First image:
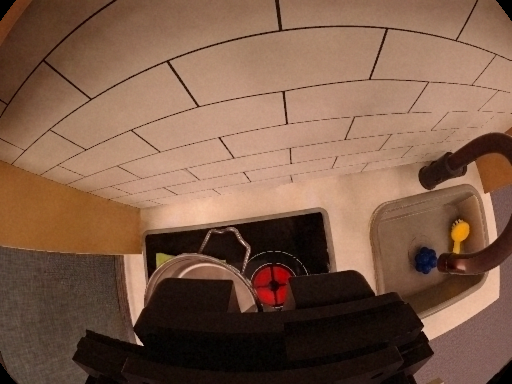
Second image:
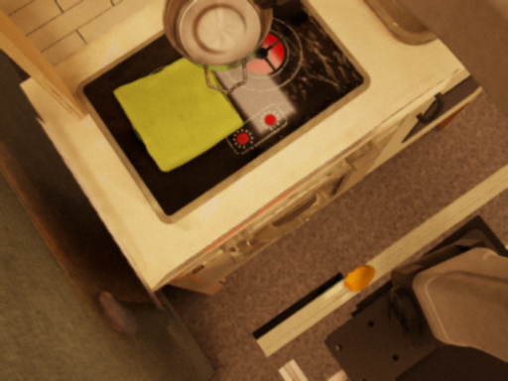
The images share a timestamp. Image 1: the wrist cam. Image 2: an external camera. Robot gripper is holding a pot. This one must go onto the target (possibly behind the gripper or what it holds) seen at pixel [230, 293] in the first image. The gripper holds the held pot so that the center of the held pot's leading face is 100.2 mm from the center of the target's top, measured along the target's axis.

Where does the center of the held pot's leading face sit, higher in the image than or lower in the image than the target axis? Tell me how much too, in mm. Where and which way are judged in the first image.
higher, 10 mm
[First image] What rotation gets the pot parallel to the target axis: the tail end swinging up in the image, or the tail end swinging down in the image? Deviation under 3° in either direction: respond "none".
none
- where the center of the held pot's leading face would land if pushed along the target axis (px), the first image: [239, 286]
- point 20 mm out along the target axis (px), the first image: [225, 296]
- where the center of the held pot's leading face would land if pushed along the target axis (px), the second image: [228, 72]
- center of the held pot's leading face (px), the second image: [220, 29]
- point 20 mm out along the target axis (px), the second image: [220, 78]
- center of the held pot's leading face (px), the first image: [211, 307]
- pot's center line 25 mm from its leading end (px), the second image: [217, 16]
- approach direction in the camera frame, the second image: [0.03, 0.20, 0.98]
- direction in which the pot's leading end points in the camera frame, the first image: [0.17, 0.23, 0.96]
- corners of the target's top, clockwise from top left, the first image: [144, 234], [322, 210], [338, 343], [159, 345]
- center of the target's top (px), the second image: [222, 85]
